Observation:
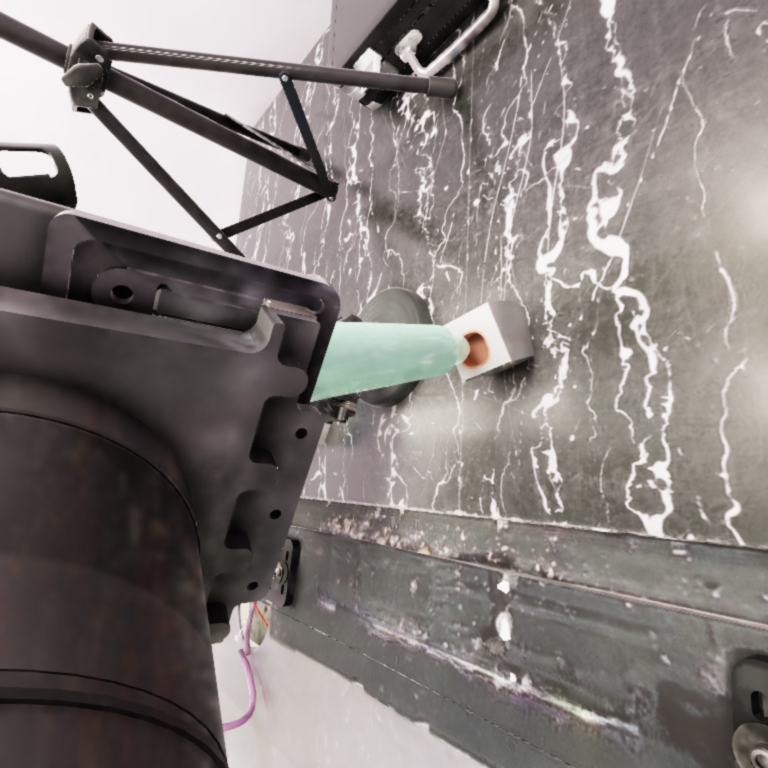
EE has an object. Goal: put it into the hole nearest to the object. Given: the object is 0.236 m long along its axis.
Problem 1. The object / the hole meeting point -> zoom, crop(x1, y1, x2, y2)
crop(380, 280, 530, 430)
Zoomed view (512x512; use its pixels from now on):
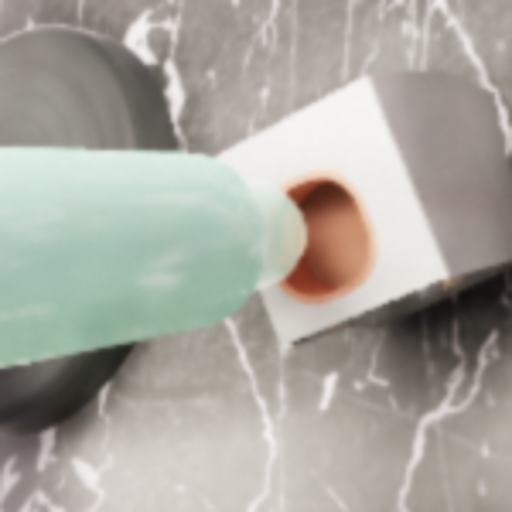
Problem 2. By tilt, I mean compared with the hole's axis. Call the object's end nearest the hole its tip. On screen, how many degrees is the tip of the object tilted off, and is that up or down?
3°, down
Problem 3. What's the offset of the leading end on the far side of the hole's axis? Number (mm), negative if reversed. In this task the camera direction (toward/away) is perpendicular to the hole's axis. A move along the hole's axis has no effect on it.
9
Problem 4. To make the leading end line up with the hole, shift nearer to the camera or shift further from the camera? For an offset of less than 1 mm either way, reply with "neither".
nearer
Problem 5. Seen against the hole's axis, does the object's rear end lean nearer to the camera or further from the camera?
nearer
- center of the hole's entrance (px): (316, 237)
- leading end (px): (270, 234)
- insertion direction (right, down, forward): [0.64, -0.16, 0.75]
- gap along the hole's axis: 3 mm
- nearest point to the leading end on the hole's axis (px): (309, 239)
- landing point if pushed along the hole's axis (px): (277, 233)
